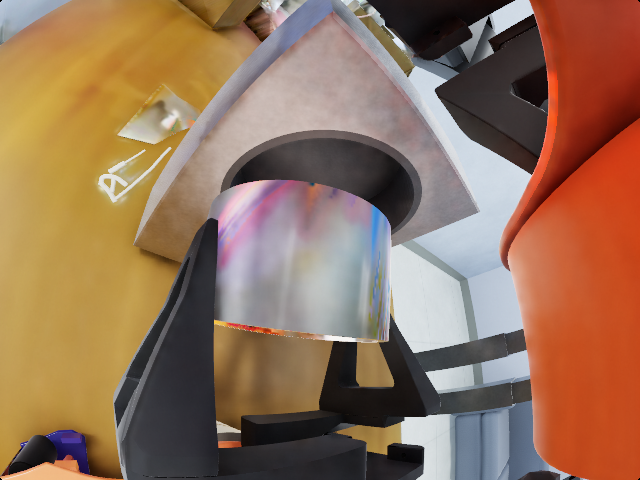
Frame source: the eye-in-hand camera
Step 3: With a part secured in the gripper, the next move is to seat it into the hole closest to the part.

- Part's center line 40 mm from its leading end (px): [288, 318]
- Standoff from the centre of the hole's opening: 7.2 mm
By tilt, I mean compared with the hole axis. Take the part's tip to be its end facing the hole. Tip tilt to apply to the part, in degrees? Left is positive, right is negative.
+6°
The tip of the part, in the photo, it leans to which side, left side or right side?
right
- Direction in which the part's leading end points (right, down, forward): [0.09, -0.92, 0.37]
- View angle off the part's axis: 67 degrees
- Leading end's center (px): [299, 231]
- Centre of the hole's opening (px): [321, 209]
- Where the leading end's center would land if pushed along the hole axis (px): [299, 218]
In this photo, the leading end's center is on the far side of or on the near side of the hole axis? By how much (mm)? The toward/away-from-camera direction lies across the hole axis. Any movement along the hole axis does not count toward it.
Far side, 7.4 mm
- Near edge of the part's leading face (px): [292, 180]
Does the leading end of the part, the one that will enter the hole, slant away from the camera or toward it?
toward
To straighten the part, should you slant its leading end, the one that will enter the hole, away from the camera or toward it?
away
